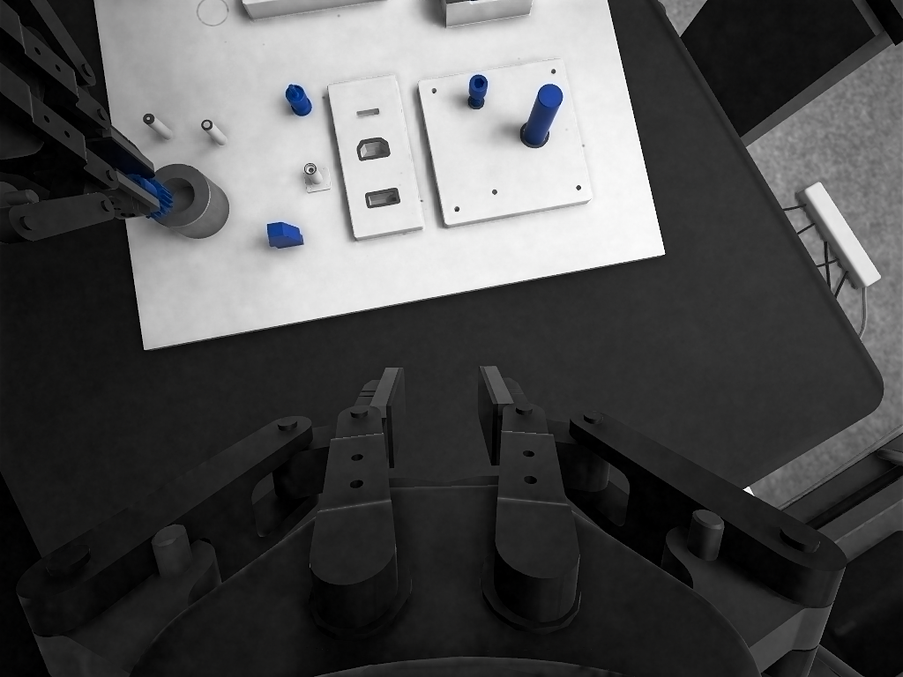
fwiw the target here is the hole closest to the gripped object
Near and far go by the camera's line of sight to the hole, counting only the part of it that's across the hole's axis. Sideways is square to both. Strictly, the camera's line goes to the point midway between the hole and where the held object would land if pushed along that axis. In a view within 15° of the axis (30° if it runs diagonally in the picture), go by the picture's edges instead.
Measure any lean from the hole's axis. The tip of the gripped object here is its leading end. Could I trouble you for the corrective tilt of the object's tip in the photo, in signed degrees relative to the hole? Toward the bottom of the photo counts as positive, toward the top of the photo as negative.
-5°
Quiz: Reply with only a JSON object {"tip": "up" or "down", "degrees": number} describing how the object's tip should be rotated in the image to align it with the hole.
{"tip": "up", "degrees": 5}
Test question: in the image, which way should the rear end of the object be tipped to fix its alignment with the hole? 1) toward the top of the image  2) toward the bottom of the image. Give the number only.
2
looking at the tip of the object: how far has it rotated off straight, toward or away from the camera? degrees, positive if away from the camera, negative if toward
+4°
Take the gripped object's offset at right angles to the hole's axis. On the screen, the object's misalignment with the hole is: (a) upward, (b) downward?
(b) downward
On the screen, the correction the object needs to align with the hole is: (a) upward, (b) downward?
(a) upward
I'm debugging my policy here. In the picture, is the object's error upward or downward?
Downward
